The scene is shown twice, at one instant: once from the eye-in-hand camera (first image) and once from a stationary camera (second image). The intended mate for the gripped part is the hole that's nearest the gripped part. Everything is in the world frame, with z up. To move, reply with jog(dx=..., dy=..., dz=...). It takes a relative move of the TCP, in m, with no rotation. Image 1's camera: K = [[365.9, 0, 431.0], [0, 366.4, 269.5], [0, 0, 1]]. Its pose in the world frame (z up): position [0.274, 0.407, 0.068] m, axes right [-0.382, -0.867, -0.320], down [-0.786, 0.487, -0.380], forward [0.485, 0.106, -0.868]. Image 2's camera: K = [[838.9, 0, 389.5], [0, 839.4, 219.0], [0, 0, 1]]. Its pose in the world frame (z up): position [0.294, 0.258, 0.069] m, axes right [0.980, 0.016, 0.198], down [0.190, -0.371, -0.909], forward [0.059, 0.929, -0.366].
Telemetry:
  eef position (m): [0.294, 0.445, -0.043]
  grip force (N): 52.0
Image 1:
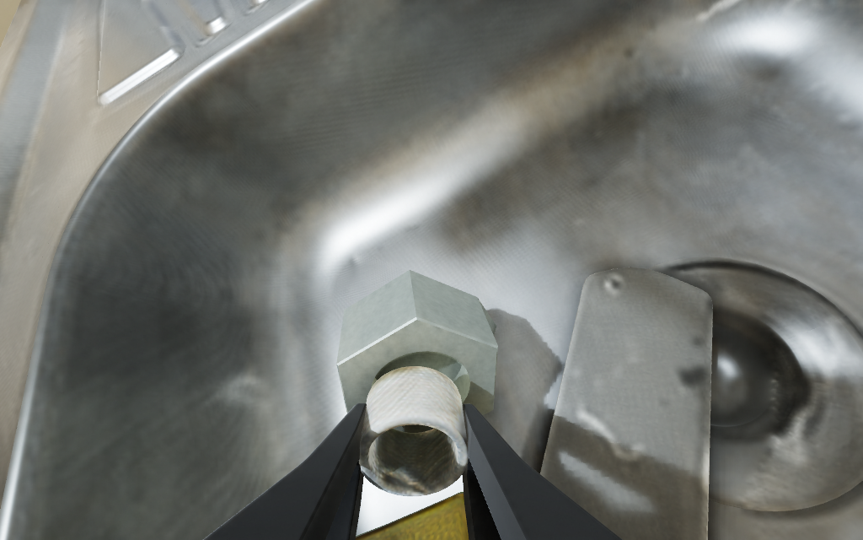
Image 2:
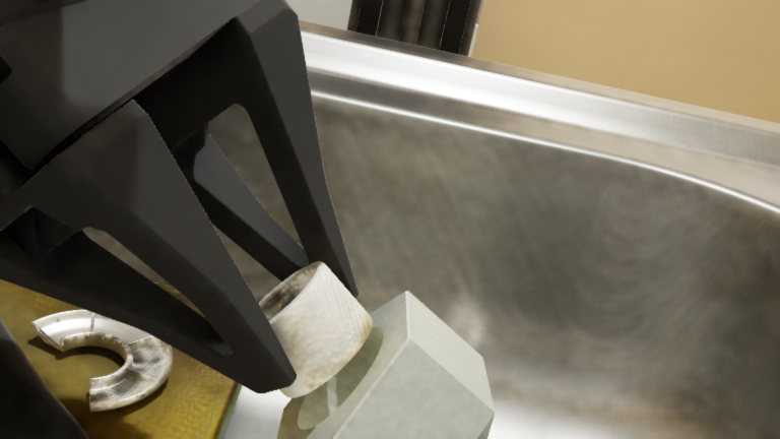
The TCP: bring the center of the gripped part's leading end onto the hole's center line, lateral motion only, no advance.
jog(dx=-0.001, dy=-0.003, dz=-0.001)
